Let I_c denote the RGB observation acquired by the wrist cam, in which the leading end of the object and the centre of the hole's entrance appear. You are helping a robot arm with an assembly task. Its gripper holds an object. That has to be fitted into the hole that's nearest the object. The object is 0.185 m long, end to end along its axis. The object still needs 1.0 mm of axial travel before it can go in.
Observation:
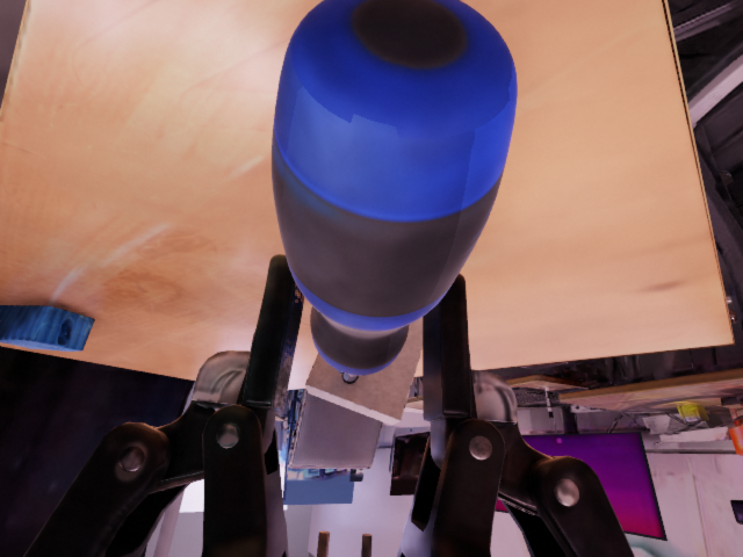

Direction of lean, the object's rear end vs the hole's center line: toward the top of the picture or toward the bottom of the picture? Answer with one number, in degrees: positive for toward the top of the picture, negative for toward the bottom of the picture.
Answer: 1

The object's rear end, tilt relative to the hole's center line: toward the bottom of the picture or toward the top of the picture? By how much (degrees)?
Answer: 1° up

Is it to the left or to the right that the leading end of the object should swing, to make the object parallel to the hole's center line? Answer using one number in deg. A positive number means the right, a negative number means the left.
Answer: 0

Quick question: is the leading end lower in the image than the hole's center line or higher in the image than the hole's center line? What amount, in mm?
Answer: 0.4 mm higher
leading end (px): (349, 374)
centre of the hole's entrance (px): (350, 375)
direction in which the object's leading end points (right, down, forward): [-0.09, 0.44, 0.89]
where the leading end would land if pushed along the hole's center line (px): (349, 374)
